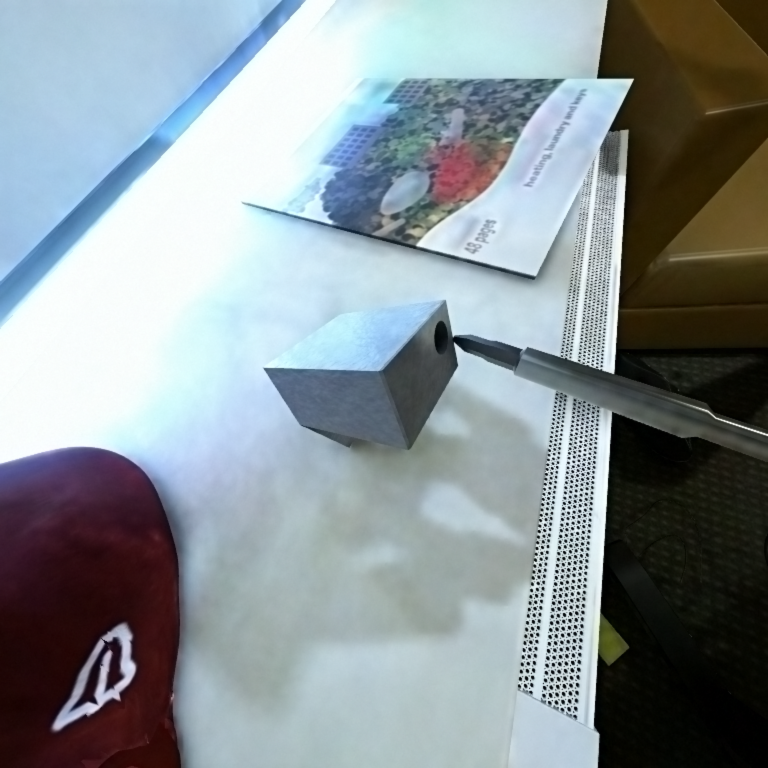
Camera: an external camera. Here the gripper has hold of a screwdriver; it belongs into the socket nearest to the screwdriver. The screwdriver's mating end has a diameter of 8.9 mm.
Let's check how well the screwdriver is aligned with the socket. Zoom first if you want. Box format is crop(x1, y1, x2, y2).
crop(390, 280, 550, 440)
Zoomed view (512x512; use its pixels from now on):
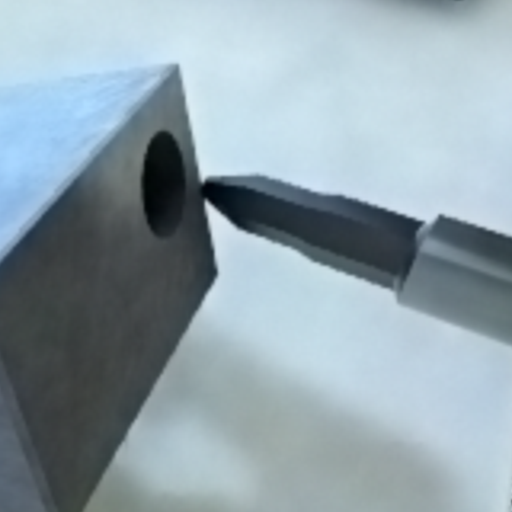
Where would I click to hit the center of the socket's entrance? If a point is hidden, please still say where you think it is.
(164, 185)
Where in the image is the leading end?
(204, 186)
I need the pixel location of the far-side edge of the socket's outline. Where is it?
(185, 184)
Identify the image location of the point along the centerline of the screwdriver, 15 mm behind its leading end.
(346, 235)
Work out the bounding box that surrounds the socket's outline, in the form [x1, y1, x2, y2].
[141, 130, 185, 240]
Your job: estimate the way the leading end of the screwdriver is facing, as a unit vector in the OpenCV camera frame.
[-0.79, -0.40, 0.47]
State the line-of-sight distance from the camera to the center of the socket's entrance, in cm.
8.2 cm
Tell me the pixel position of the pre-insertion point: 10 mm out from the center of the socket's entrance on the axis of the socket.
(271, 180)
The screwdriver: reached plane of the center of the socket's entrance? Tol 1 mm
yes
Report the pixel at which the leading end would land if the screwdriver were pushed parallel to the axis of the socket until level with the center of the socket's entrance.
(200, 186)
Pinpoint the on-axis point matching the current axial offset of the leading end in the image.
(168, 185)
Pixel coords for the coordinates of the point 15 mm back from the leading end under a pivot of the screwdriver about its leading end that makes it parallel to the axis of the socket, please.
(358, 178)
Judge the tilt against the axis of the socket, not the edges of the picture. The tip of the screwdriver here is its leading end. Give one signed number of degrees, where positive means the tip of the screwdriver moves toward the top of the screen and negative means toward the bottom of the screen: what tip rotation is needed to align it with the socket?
-21
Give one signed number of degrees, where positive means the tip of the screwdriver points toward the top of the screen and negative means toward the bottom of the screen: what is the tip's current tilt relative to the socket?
21
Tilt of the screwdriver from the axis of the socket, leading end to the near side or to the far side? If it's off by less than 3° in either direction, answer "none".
none
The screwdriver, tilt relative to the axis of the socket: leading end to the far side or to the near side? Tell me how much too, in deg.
1° to the near side
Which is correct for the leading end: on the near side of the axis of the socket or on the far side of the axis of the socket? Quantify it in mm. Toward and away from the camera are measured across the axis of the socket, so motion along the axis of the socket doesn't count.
9.4 mm to the far side
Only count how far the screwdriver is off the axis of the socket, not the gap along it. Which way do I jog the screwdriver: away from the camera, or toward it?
toward
